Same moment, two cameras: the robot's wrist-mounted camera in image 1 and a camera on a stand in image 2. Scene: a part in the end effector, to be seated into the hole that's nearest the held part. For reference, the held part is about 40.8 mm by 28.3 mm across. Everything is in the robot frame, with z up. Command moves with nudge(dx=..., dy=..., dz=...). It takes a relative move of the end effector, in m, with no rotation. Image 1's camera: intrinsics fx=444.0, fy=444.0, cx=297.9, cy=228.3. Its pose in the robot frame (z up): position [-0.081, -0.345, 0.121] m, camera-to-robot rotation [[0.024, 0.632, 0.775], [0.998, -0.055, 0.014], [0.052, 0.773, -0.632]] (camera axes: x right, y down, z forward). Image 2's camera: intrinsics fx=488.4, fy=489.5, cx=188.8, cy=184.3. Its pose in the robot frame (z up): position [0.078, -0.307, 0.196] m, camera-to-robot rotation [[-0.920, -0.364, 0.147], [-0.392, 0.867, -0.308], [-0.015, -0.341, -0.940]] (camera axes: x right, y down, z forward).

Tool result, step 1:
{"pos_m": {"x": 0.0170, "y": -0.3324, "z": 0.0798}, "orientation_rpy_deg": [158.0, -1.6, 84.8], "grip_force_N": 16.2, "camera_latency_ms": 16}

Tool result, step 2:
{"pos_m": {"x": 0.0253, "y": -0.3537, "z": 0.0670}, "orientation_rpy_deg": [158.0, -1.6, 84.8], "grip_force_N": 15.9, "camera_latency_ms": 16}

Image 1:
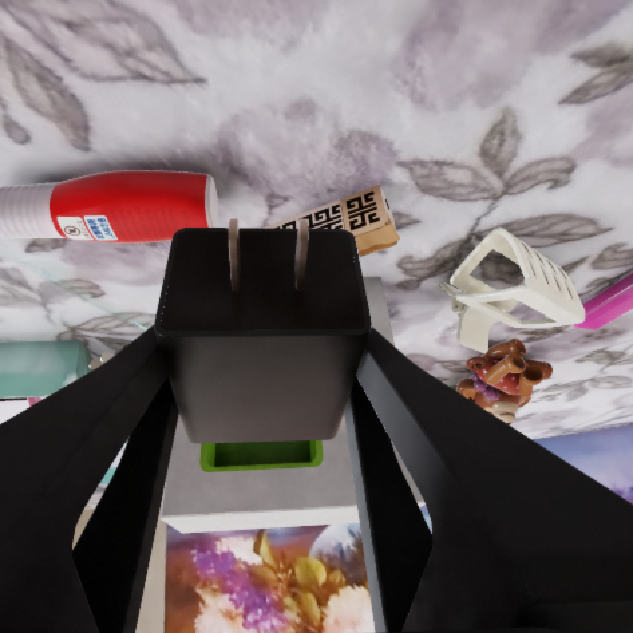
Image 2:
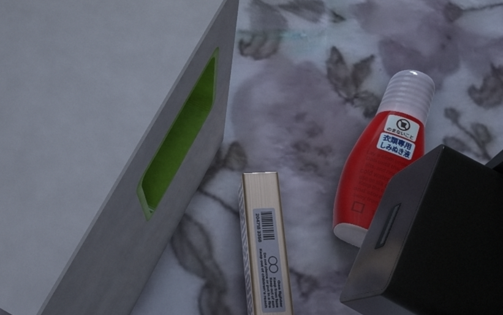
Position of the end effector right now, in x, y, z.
{"x": 0.0253, "y": -0.3537, "z": 0.0670}

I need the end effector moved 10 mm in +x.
nudge(dx=0.0100, dy=0.0000, dz=0.0000)

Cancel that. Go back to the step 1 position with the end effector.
nudge(dx=-0.0083, dy=0.0213, dz=0.0128)

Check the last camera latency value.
16 ms
